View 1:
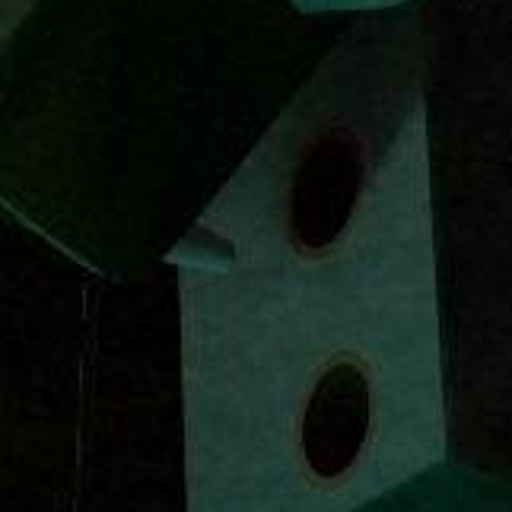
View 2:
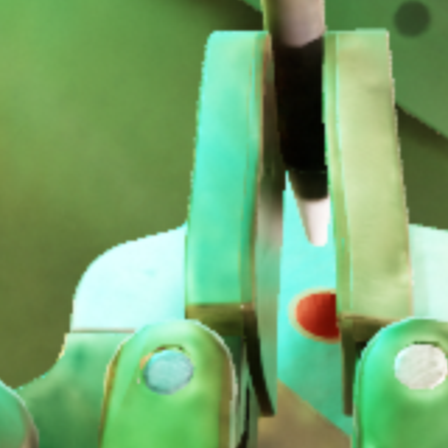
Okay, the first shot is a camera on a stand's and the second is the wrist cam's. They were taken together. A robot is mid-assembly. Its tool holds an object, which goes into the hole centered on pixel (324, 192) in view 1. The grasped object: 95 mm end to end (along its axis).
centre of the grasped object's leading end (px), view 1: (228, 255)
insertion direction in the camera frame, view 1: [0.80, 0.33, 0.50]
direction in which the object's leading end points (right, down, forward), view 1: [0.81, 0.32, 0.49]
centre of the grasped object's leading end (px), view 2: (316, 241)
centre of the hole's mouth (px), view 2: (326, 314)
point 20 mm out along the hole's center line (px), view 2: (312, 190)
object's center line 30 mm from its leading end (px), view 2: (295, 38)
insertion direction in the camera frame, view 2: [0.14, 0.76, 0.63]
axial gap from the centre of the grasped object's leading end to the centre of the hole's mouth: 6 mm
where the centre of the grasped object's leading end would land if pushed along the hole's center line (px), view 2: (320, 276)
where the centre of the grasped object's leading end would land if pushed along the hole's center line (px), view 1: (292, 281)

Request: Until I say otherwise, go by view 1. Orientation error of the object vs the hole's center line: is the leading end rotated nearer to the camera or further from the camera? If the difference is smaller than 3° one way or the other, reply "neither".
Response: neither
